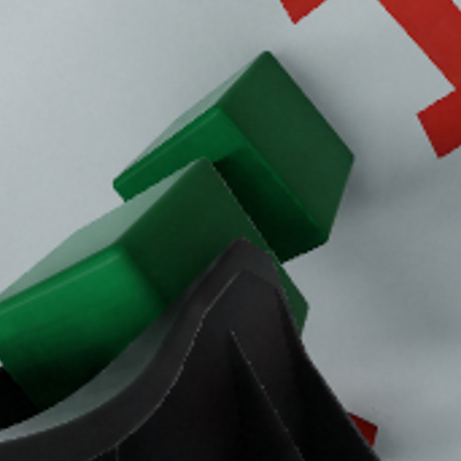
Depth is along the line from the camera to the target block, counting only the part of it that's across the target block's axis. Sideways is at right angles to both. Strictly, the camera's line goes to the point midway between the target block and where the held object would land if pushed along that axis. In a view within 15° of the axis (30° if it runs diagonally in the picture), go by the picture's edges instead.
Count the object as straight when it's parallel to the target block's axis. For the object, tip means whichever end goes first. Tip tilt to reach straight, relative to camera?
12° toward the camera.
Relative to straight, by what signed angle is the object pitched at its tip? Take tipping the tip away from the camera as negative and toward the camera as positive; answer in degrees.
-12°
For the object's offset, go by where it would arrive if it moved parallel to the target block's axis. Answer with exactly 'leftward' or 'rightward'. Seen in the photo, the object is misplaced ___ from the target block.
rightward
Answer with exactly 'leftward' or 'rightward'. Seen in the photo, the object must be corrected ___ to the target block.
leftward
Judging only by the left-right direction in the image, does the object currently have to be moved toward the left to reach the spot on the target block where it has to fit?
Yes
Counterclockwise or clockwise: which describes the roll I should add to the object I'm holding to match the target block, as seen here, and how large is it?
Counterclockwise, 4°.
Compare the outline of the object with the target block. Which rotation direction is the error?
Clockwise
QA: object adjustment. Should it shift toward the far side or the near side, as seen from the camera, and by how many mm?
Near side, 5.5 mm
